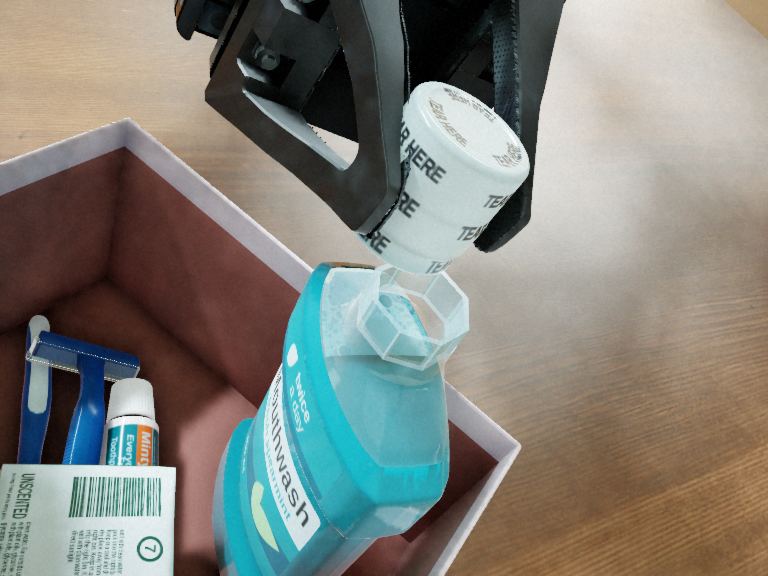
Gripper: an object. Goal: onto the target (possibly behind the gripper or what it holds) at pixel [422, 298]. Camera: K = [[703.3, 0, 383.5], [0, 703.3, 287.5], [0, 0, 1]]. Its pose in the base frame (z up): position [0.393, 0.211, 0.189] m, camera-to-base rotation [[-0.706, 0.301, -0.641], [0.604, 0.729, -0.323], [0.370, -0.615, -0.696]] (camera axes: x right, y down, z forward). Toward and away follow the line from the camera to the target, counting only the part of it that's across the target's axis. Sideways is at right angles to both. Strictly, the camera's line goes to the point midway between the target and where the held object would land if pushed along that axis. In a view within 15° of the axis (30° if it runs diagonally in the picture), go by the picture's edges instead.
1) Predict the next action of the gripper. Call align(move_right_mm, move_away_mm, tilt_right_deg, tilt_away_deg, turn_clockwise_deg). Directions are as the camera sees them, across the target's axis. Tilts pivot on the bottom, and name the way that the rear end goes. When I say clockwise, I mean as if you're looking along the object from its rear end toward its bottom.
align(14.4, -9.8, -7, -8, 0)
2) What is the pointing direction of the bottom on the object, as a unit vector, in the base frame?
[0.18, -0.05, -0.98]
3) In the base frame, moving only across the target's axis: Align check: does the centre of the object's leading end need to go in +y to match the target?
Yes
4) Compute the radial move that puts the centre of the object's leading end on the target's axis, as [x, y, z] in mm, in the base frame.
[2.6, 17.2, 0.0]
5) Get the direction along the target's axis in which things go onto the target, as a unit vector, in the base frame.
[0.00, 0.00, -1.00]
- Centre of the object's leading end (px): [395, 227]
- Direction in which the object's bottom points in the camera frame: [-0.52, 0.62, 0.59]
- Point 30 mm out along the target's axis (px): [480, 212]
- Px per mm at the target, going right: 4.2
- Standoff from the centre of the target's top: 6.3 mm
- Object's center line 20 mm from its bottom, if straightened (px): [430, 167]
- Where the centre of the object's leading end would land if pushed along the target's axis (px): [386, 244]
